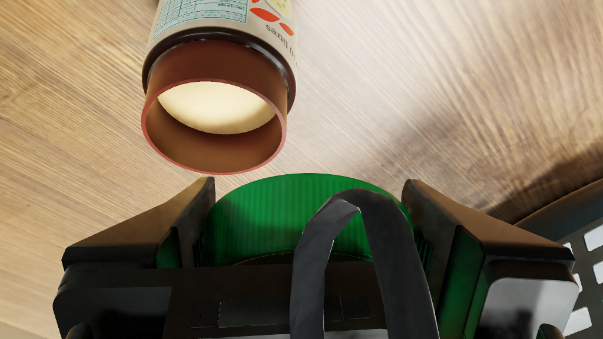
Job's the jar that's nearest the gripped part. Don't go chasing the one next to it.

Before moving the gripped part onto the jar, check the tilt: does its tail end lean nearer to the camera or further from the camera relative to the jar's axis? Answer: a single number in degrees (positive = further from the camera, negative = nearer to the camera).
1

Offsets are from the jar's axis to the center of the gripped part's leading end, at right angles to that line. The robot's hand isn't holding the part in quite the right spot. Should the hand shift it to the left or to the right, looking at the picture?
It should shift it to the left.

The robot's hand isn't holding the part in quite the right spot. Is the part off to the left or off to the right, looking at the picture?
It's off to the right.

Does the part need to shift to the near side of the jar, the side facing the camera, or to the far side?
far

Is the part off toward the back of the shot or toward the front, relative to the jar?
Toward the front

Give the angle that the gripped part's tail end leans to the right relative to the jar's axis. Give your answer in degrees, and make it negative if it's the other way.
0
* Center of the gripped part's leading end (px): (308, 234)
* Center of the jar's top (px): (214, 131)
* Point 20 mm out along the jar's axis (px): (209, 170)
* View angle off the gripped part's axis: 59 degrees
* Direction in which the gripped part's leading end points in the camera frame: [0.00, -0.80, 0.60]
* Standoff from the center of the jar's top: 58 mm
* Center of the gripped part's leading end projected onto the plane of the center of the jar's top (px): (307, 107)
